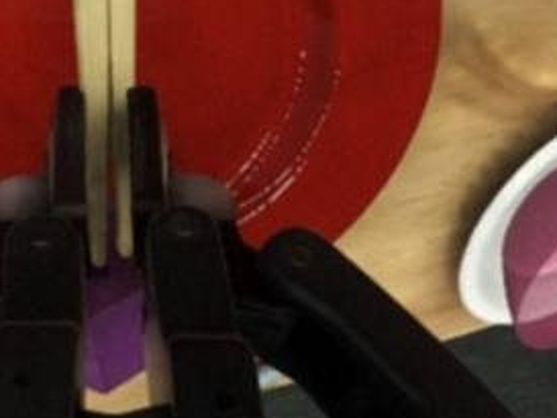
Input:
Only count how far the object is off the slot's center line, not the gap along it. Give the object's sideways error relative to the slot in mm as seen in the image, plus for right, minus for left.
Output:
+8.0 mm
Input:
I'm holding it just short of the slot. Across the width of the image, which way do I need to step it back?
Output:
To the left.
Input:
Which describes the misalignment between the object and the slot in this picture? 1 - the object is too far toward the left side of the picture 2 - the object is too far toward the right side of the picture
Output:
2
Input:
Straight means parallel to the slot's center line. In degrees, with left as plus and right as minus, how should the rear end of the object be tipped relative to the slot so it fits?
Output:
+5.5°
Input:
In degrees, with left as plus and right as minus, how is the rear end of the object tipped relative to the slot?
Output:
-5.5°
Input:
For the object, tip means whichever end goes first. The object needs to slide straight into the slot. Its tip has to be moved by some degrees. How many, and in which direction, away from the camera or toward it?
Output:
1.8 degrees, toward the camera.
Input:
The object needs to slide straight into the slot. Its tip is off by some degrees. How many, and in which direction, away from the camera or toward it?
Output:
1.8 degrees, away from the camera.
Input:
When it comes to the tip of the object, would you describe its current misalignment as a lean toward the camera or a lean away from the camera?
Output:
Away
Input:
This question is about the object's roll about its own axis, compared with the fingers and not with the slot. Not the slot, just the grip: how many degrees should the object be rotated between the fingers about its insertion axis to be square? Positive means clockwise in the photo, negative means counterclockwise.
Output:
25.7°
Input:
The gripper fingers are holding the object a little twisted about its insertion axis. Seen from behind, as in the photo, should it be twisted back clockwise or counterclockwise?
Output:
Clockwise
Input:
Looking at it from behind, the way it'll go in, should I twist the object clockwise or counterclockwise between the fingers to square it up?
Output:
clockwise
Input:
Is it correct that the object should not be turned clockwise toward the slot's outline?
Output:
No
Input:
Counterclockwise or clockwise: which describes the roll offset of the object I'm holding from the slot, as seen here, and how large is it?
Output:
Counterclockwise, 23.0°.
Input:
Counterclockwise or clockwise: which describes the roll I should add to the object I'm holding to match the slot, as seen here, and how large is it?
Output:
Clockwise, 23.0°.
